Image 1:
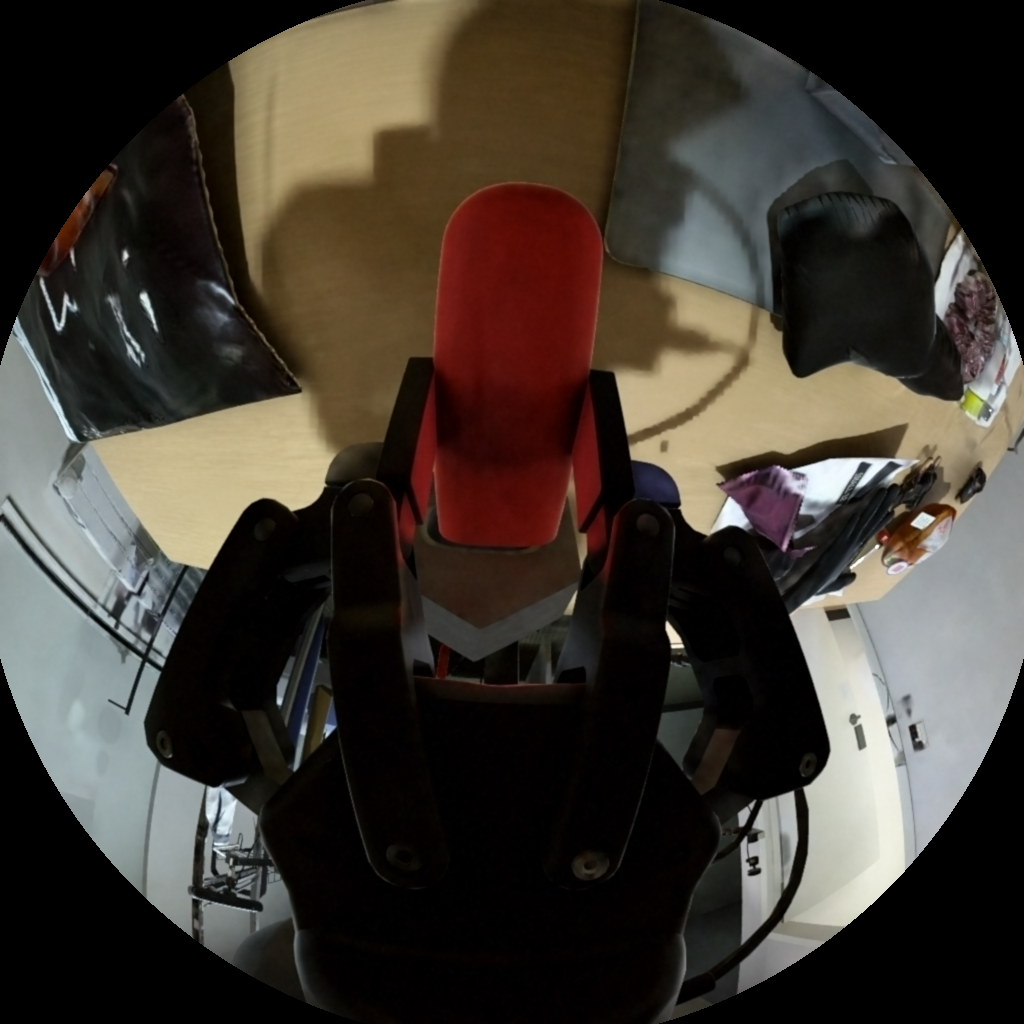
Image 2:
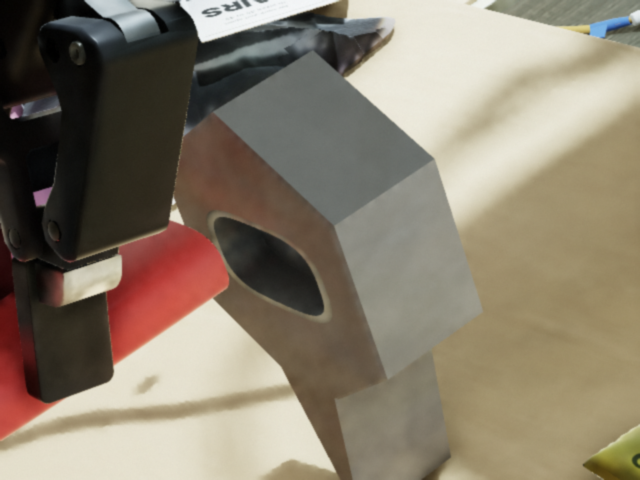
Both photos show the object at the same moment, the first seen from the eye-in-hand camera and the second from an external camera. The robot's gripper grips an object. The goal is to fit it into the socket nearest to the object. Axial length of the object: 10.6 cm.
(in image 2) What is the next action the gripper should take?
Tilt the object's rear end 4.0 degrees away from the camera, pivoting on its leading end. Move the object 16.8 mm down in the image and 4.9 mm away from the camera. Then slide it straight in.
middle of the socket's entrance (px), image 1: (482, 526)
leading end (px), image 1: (498, 525)
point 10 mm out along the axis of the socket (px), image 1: (484, 510)
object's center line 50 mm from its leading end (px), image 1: (507, 402)
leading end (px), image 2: (178, 248)
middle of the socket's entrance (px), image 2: (267, 265)
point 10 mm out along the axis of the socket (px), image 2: (238, 284)
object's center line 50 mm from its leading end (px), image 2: (31, 350)
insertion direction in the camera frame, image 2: [0.76, -0.50, 0.42]
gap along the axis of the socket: 20.7 mm
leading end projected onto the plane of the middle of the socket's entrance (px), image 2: (239, 209)
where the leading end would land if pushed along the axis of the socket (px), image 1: (492, 559)
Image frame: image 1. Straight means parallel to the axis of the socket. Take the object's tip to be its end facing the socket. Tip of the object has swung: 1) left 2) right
2
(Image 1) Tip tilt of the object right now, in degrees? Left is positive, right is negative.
-4.2°
